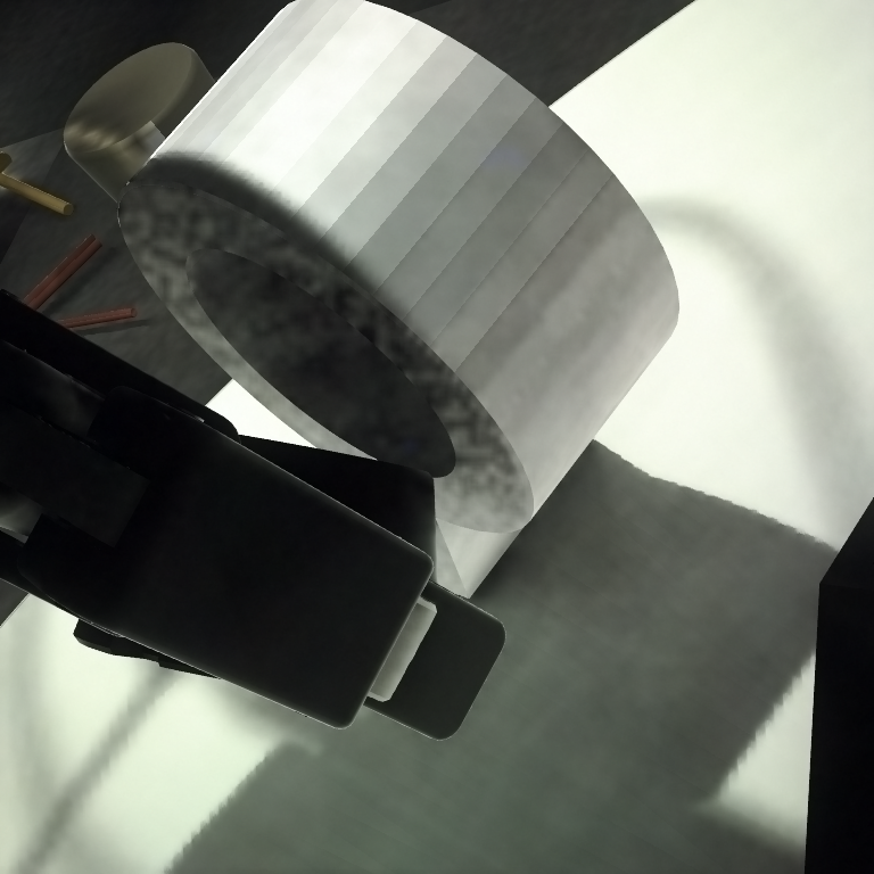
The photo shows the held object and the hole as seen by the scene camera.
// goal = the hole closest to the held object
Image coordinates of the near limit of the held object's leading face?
(317, 448)

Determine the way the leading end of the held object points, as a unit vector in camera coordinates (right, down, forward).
[0.18, -0.98, 0.05]

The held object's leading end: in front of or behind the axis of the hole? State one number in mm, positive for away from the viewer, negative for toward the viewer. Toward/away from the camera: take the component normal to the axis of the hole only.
0.9

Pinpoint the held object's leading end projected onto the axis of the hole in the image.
(270, 425)

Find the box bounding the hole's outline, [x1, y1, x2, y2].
[185, 248, 455, 477]

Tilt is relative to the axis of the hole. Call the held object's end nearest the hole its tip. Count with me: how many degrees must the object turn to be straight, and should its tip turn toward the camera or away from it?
12 degrees, away from the camera.

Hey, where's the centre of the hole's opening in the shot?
(319, 366)

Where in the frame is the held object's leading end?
(297, 448)

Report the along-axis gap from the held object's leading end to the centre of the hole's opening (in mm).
13.3 mm
